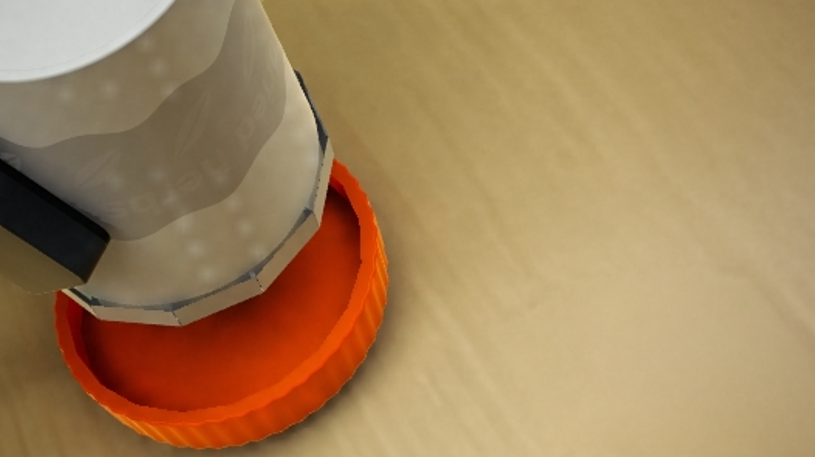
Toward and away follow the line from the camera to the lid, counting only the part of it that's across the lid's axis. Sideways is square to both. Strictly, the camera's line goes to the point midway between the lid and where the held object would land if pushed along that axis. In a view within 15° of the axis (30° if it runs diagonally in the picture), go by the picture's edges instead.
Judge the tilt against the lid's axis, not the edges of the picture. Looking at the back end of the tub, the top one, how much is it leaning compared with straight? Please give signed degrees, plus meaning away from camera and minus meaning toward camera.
-6°

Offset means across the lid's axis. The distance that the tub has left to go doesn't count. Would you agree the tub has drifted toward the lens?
No

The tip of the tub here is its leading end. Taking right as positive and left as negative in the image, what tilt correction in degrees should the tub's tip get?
3°

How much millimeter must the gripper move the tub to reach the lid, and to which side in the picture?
2.9 mm to the left

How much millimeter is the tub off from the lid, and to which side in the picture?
2.9 mm to the right

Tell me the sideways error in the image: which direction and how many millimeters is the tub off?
Right, 2.9 mm
